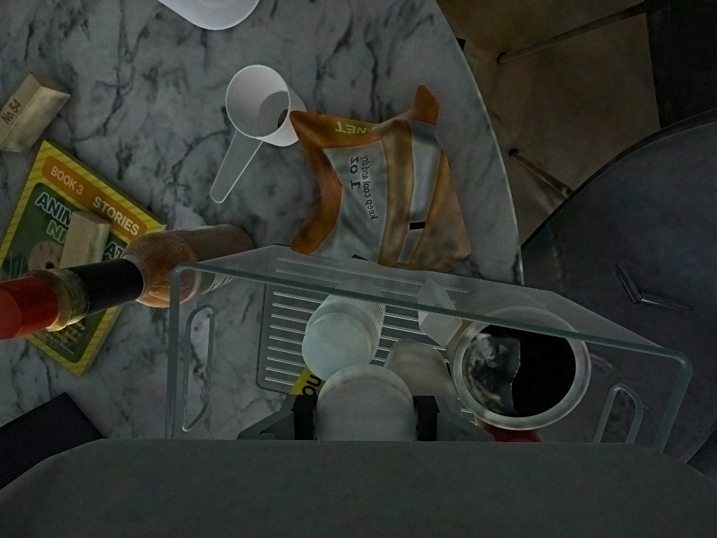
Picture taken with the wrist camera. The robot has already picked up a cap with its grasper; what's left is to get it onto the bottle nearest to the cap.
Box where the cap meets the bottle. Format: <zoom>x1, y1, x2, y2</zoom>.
<zoom>300, 260, 510, 470</zoom>
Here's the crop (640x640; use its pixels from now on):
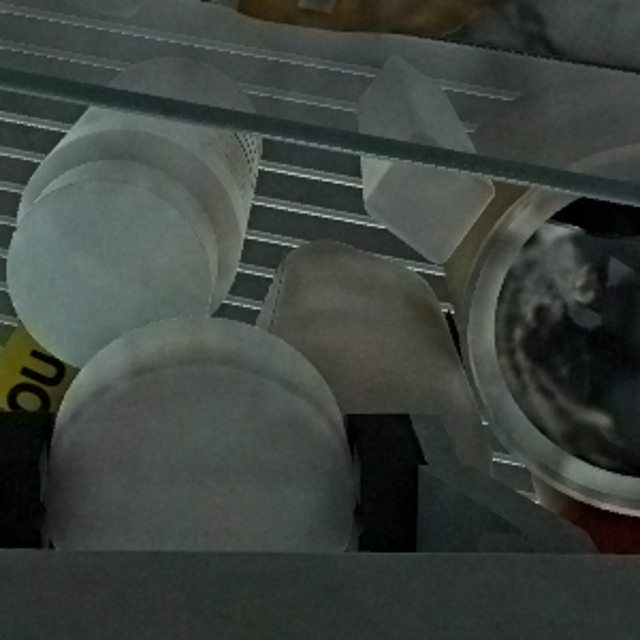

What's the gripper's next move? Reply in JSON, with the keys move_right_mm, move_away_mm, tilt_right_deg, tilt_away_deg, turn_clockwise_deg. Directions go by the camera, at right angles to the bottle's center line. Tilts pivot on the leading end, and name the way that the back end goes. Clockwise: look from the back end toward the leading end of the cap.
{"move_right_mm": -25.0, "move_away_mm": -4.2, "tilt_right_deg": -7, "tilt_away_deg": 2, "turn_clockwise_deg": 0}
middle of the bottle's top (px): [107, 279]
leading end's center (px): [199, 450]
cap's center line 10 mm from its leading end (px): [199, 490]
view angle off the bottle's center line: 27.4 degrees
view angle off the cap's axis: 34.0 degrees
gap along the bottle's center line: 36 mm
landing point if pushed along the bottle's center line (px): [221, 342]
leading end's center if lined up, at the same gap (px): [60, 373]
